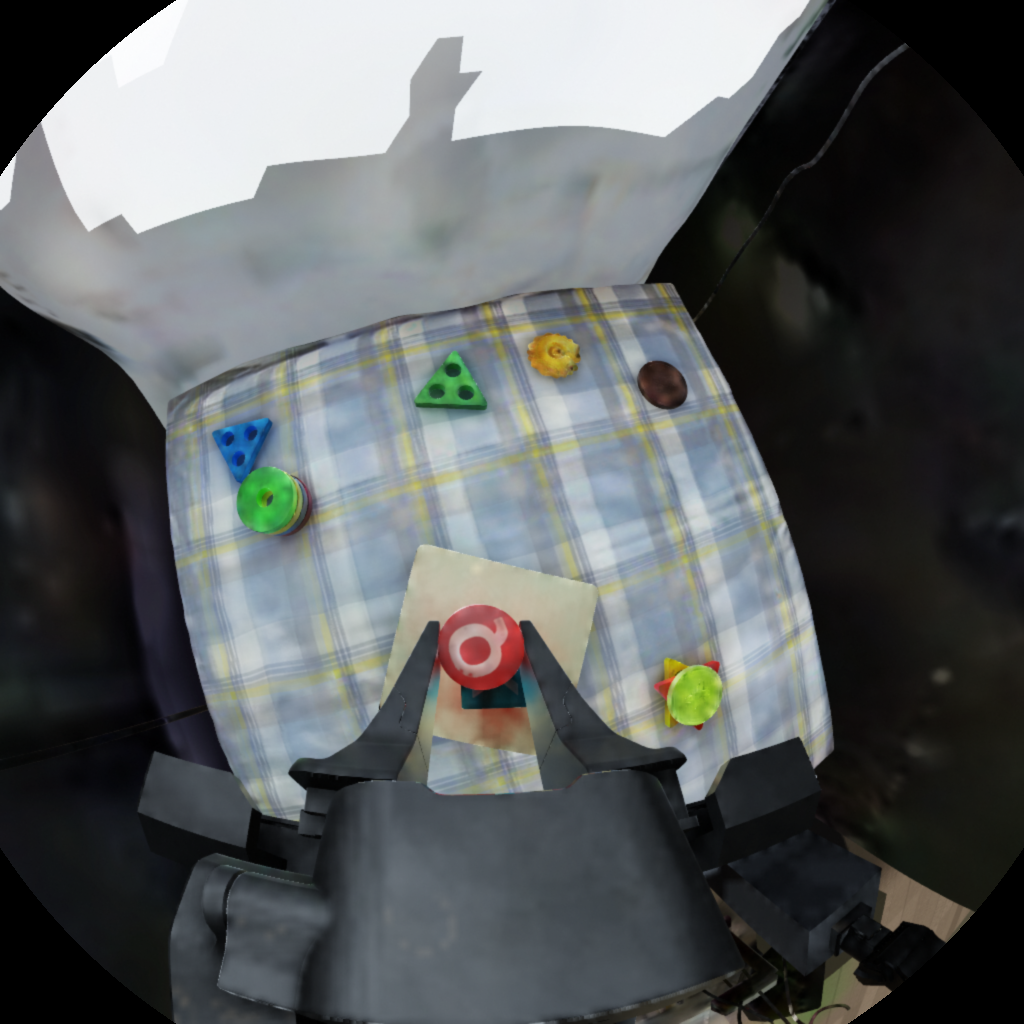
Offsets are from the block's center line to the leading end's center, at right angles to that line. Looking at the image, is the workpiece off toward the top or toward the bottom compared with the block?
It's off toward the top of the image.

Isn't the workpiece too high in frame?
Yes

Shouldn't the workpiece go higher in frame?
No

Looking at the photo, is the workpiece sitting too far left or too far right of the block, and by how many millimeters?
Too far left, 7.0 mm
